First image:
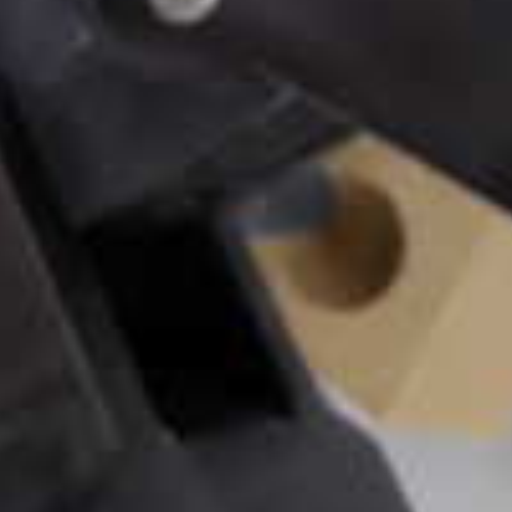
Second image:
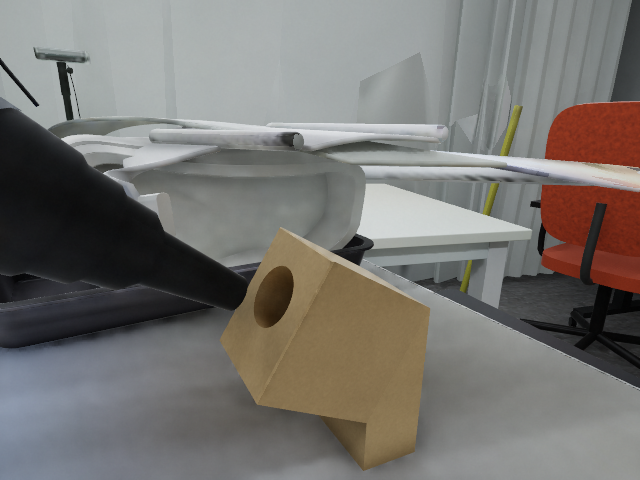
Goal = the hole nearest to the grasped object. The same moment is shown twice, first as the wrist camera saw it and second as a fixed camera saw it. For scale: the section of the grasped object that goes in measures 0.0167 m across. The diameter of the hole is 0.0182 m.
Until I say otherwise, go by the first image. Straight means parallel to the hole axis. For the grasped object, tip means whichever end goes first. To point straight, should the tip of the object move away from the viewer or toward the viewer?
toward

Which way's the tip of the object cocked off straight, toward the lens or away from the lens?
Away

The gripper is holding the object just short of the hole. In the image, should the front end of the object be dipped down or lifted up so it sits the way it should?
down

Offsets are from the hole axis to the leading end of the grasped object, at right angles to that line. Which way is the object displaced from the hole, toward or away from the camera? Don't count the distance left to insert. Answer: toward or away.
away

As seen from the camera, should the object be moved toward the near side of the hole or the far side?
near

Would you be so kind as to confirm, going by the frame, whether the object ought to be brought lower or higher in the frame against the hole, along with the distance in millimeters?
Lower, 4 mm

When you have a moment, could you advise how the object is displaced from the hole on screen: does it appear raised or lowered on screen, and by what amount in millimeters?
Raised, 4 mm

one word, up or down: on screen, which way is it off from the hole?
up
